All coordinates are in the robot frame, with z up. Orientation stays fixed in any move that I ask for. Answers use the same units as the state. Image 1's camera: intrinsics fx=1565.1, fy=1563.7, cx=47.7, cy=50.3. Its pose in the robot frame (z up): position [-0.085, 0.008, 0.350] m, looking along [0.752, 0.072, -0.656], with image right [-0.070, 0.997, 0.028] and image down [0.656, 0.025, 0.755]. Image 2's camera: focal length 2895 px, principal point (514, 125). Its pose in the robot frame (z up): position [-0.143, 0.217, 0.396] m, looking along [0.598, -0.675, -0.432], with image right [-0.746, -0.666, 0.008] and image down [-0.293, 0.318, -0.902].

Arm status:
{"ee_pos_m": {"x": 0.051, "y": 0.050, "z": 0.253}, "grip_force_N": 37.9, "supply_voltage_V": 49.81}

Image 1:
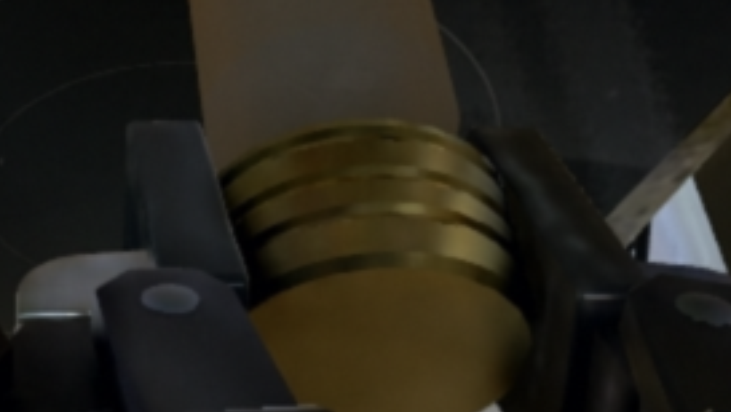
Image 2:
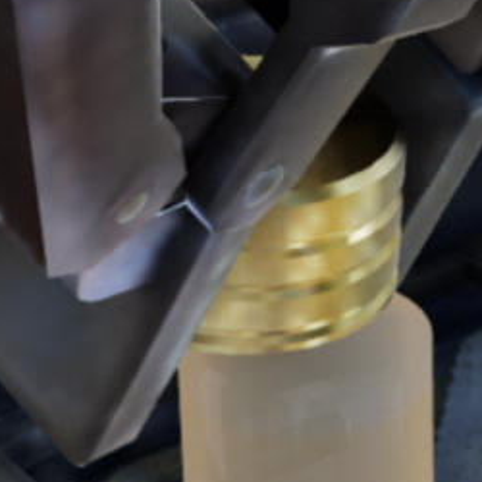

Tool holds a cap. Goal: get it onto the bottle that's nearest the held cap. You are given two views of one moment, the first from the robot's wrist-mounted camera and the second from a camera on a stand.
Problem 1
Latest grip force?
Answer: 37.9 N
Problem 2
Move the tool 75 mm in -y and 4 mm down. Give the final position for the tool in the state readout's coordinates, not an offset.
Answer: {"x": 0.051, "y": -0.025, "z": 0.249}
